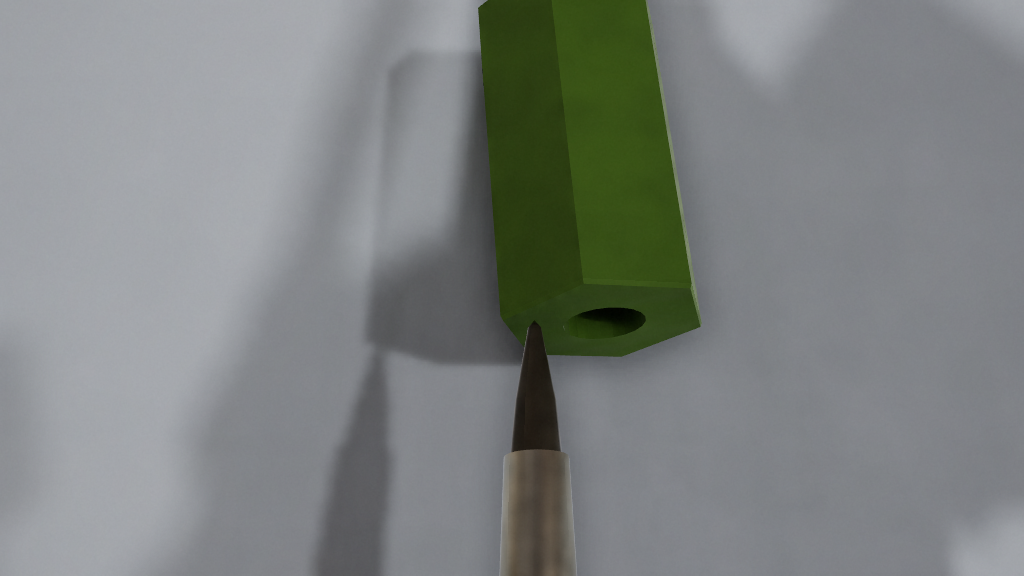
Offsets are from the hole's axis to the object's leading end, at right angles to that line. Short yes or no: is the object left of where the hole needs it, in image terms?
Yes

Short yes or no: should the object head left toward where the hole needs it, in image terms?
No

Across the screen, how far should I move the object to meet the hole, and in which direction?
8.6 mm to the right

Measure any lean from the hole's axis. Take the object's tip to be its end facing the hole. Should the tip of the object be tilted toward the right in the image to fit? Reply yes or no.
no

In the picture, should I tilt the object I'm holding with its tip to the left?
Yes

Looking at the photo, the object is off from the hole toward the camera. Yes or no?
Yes

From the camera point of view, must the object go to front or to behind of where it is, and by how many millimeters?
To behind, 6.6 mm

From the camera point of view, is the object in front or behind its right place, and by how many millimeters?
In front, 6.6 mm
